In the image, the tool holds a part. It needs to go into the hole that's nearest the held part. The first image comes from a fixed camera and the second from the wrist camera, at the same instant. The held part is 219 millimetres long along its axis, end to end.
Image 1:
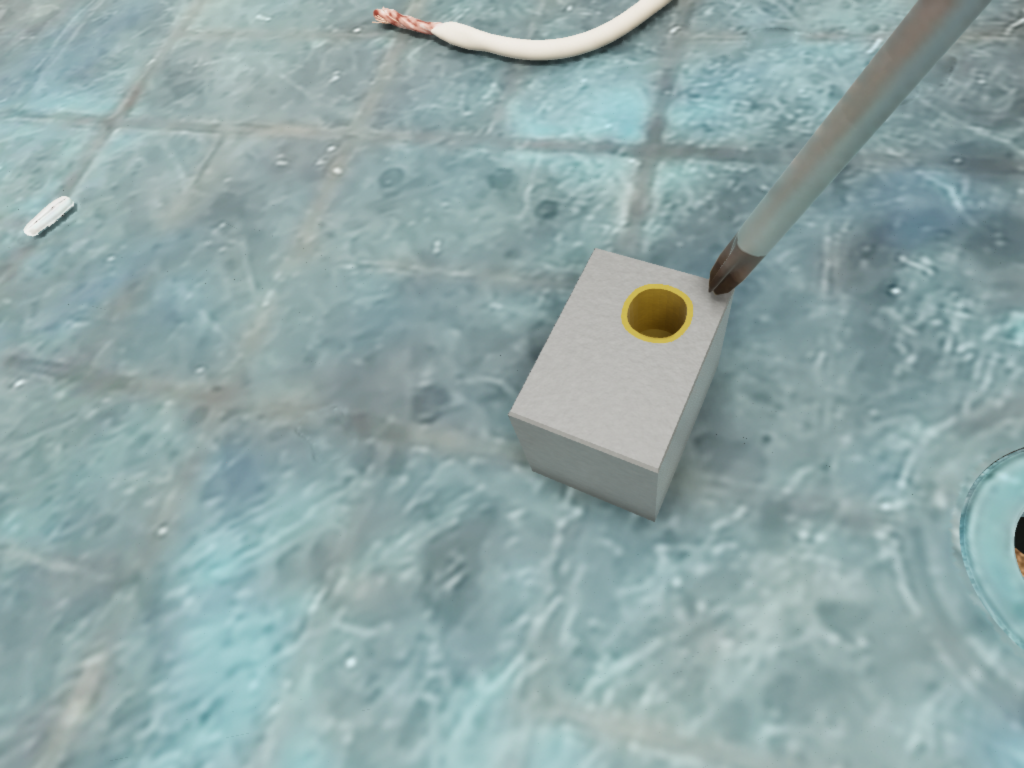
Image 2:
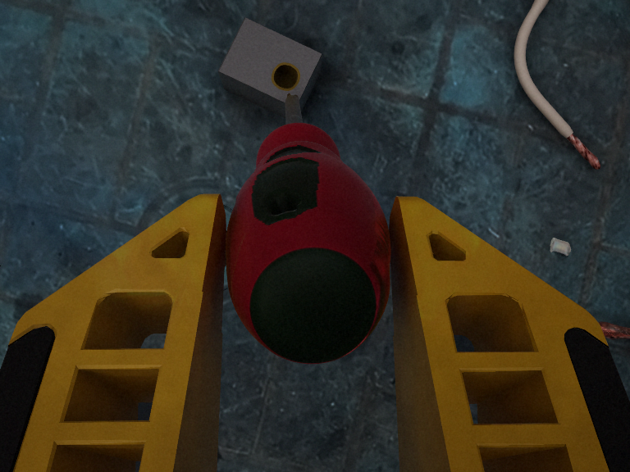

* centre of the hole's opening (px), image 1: (657, 312)
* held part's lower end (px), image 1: (712, 290)
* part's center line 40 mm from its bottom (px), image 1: (873, 98)
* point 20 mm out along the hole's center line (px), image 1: (659, 239)
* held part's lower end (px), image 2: (291, 97)
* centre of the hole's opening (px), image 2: (285, 76)
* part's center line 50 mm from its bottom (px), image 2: (293, 116)
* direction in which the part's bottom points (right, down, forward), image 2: [-0.04, -0.32, 0.95]
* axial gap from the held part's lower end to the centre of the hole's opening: 2 mm
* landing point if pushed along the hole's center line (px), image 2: (291, 98)
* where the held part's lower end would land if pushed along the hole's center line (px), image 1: (711, 296)

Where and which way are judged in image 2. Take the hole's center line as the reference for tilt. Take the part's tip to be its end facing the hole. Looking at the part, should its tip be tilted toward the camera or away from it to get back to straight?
toward

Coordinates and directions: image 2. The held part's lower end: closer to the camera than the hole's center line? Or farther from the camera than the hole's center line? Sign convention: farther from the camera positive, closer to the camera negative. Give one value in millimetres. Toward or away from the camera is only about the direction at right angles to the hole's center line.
-10

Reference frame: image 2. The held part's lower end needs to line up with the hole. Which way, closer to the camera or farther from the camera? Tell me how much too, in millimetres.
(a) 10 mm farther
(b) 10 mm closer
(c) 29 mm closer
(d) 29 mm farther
a

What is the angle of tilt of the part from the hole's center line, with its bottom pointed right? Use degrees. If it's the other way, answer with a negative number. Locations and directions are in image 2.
-0.3

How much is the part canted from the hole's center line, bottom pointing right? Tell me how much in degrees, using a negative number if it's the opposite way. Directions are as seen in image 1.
-22.0
